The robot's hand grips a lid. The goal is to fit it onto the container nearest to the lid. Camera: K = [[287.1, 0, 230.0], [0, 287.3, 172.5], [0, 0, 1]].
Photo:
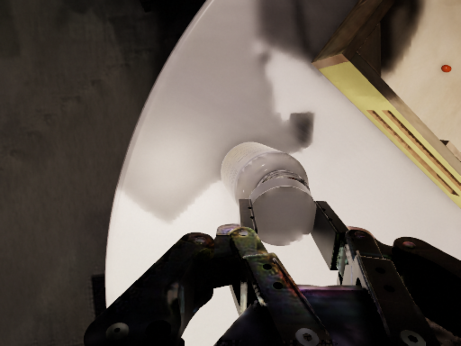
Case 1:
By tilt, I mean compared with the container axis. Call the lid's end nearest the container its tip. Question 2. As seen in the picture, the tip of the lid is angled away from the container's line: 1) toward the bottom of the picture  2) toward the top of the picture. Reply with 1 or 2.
2

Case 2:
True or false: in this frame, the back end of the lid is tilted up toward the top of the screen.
False

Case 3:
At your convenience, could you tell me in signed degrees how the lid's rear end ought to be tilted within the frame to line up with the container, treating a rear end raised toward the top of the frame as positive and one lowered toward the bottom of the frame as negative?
+10°

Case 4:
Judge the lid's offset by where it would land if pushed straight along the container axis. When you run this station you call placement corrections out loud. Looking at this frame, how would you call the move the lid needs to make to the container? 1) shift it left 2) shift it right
2

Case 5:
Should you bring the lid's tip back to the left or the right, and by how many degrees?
The left, 11°

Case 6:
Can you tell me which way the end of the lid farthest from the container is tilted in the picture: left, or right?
Left
